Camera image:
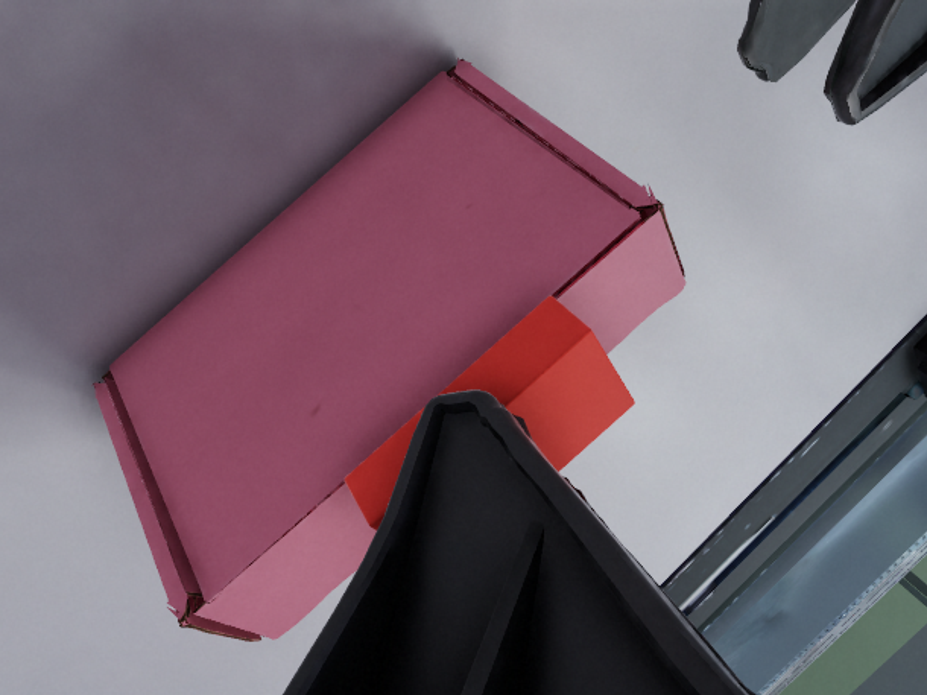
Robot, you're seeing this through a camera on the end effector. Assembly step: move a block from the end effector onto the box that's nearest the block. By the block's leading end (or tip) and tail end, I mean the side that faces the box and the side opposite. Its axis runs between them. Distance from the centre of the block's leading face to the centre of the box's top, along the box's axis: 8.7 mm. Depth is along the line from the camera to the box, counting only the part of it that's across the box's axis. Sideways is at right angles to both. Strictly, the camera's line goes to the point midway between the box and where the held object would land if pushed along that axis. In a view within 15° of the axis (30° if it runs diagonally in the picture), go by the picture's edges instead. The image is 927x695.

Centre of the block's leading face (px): [478, 419]
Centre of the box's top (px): [455, 437]
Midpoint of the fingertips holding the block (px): [554, 435]
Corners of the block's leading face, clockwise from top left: [341, 478], [549, 292], [598, 368], [417, 529]
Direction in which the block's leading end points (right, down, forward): [-0.51, -0.57, 0.64]
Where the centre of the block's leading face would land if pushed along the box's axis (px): [457, 394]

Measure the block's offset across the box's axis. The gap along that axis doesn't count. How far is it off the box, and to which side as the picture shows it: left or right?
5.9 mm to the right

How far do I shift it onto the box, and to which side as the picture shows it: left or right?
5.9 mm to the left

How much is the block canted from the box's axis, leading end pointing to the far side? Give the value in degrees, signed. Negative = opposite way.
3.3

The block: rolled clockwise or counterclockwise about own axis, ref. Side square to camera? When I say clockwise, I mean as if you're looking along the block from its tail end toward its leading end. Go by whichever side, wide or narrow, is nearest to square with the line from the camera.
Counterclockwise

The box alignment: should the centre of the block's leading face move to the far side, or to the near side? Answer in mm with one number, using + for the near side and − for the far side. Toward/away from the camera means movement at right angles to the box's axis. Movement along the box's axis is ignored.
-10.2

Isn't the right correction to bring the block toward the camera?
No
